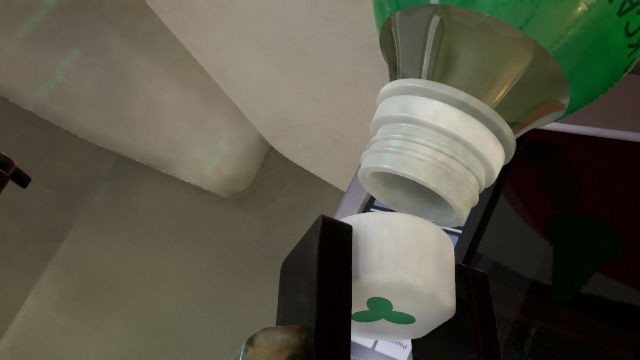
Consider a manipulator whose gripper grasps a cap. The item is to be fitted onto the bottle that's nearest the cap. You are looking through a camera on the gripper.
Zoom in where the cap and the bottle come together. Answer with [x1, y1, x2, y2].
[260, 80, 530, 350]
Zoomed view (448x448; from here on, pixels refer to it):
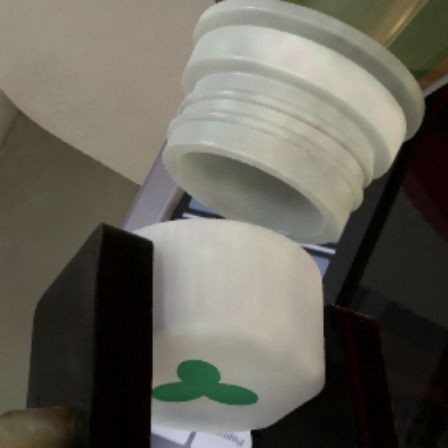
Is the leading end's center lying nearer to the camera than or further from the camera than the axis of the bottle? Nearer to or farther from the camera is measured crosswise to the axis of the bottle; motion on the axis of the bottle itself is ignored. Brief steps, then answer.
Leading end at (207, 277), bottle at (248, 196)
Gap along the axis ≈ 9.7 mm
Pushed straight on, it lands at (236, 216)
Its miss has a component of 22.8 px further from the camera
Scale that way ≈ 2.43 px/mm
Offset = 22.8 / 2.43 = 9.4 mm
Answer: Further
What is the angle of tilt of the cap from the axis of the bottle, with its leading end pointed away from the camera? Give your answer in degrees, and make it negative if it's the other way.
18
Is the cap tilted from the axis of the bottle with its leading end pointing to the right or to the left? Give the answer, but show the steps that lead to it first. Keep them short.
Leading end at (207, 277)
10 mm back along its center line: (205, 343)
If it were straight, that would be at (176, 343)
The difference has a component of 26.6 px to the right
At about 7.68 px/mm, that's 26.6 / 7.68 = 3.5 mm
Its tail end leans asin(3.5 / 10) = 20° that way, so its leading end points to the left
Answer: Left
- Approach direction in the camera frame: [0.44, -0.84, 0.30]
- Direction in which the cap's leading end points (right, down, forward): [0.08, -0.80, 0.59]
